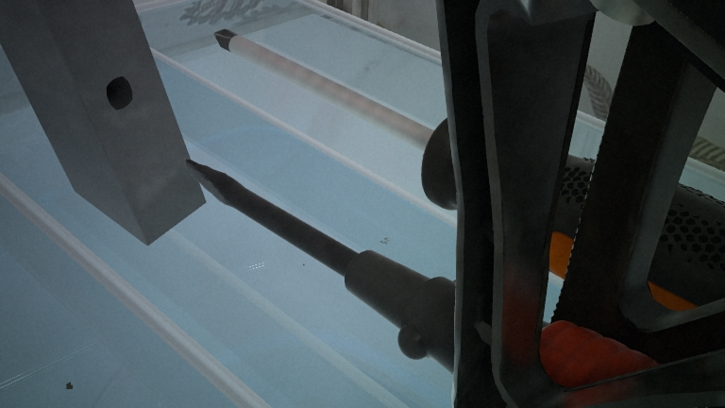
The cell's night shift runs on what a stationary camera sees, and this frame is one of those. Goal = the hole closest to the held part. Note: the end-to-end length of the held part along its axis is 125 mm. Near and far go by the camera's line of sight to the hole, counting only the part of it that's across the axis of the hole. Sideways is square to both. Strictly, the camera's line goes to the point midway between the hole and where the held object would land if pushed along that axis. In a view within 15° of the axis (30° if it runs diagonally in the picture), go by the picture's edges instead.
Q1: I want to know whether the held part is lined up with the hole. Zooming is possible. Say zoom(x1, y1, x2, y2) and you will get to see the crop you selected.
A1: zoom(0, 10, 280, 290)
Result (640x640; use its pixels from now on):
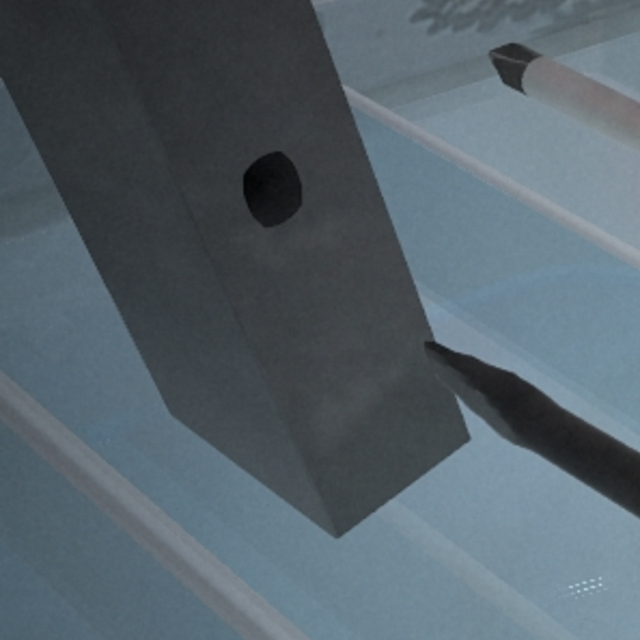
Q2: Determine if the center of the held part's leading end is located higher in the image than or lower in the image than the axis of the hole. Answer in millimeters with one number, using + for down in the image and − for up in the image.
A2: 5.2
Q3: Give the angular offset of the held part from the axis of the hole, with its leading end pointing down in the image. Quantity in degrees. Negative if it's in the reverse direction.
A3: 1
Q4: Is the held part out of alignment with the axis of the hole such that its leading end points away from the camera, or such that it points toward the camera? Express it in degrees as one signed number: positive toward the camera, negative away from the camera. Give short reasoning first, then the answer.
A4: If it were straight, the held part would be seen about 45° from end-on
It's seen about 40° from end-on
Its back end leans 45 - 40 = 5° toward the camera, so its leading end points away from the camera
Answer: -5
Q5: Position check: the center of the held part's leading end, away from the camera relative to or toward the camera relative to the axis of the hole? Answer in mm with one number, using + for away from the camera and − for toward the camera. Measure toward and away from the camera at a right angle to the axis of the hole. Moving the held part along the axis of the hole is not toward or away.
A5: 7.7
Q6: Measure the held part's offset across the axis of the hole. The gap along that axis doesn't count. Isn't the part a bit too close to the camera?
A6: No
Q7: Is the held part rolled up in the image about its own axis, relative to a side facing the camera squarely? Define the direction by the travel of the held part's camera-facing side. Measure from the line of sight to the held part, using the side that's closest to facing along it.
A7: yes
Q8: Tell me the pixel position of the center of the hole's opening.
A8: x=273, y=189
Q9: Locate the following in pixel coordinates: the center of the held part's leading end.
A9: x=432, y=359
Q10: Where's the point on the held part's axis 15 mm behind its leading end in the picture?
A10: x=536, y=422
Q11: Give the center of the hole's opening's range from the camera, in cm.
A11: 18.4 cm
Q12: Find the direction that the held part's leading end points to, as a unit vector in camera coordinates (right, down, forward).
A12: [-0.68, -0.36, 0.64]
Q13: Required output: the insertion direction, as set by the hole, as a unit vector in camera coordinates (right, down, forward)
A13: [-0.71, -0.41, 0.57]
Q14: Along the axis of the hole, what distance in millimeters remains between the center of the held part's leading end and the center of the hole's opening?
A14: 19.7 mm
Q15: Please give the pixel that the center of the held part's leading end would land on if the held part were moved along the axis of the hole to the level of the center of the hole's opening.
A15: x=300, y=276
